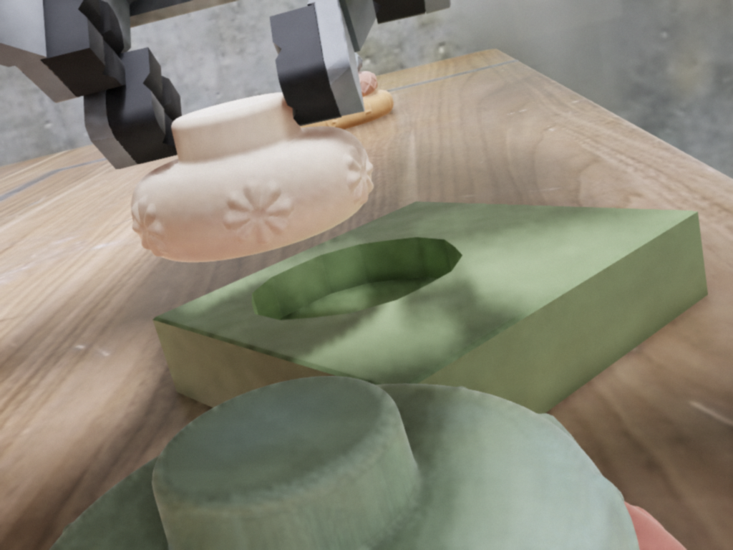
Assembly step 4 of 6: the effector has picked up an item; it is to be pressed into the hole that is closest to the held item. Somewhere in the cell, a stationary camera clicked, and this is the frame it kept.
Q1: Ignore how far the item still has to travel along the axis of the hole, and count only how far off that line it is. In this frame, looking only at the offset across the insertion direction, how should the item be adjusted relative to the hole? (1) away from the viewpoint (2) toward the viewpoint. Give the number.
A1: 1

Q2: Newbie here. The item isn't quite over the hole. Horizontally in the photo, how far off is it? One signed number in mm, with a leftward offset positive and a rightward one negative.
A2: +17.7 mm

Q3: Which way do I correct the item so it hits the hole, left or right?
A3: right
